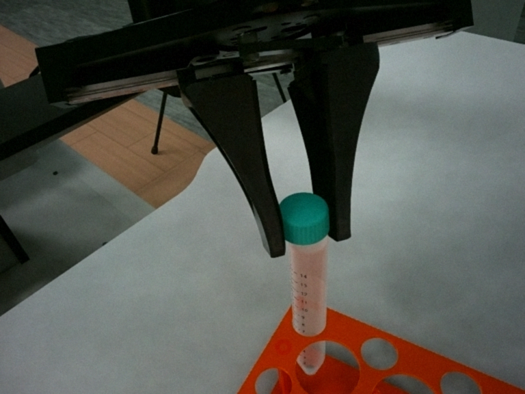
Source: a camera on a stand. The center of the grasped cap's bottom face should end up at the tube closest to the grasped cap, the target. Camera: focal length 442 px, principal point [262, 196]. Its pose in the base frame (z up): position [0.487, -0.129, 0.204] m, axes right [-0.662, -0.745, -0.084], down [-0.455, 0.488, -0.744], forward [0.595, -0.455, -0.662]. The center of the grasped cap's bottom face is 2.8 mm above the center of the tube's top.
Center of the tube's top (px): [308, 238]
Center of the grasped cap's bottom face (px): [303, 226]
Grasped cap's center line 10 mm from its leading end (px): [303, 208]
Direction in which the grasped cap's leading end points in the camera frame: [0.08, 0.75, 0.65]
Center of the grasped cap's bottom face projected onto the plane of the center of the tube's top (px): [303, 231]
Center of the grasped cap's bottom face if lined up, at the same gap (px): [308, 234]
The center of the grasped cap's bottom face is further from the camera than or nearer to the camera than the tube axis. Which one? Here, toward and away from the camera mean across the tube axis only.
Further
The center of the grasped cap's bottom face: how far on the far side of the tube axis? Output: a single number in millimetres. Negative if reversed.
+4.2
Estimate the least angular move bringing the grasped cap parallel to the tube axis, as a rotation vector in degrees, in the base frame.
[-1, 0, 0]
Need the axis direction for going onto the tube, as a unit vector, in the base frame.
[0.00, 0.00, -1.00]
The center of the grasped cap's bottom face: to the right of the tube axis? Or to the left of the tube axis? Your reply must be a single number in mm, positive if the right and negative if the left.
-1.8
